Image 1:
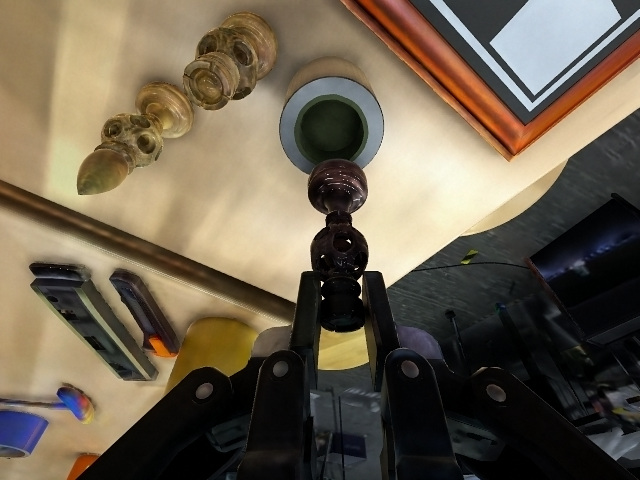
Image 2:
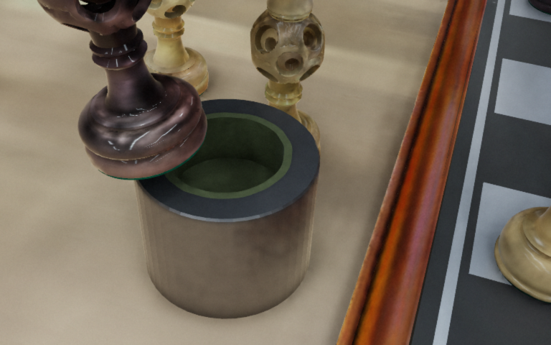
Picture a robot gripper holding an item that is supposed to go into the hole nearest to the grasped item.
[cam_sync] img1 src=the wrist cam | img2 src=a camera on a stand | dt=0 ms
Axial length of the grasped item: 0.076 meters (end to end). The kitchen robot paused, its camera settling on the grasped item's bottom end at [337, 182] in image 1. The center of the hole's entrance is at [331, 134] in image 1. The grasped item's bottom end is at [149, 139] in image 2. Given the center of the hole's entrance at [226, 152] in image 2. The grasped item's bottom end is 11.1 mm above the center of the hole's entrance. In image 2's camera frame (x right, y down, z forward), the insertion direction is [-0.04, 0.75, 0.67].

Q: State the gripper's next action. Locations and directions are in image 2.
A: Swing the item's rear end 8.6° right, pivoting on its leading end. Move the item 20.0 mm right and 6.1 mm away from the camera. Then slide it straight in.
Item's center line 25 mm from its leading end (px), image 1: [338, 217]
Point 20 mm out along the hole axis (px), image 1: [333, 152]
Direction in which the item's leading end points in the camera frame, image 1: [0.01, -0.78, 0.63]
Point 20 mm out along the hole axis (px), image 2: [225, 92]
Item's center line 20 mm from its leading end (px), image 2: [128, 74]
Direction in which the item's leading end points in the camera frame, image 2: [0.11, 0.72, 0.68]
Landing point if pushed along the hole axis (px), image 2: [153, 172]
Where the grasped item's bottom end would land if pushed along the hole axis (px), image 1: [336, 171]

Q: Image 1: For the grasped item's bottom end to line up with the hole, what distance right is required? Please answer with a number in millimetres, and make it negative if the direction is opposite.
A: -0.9
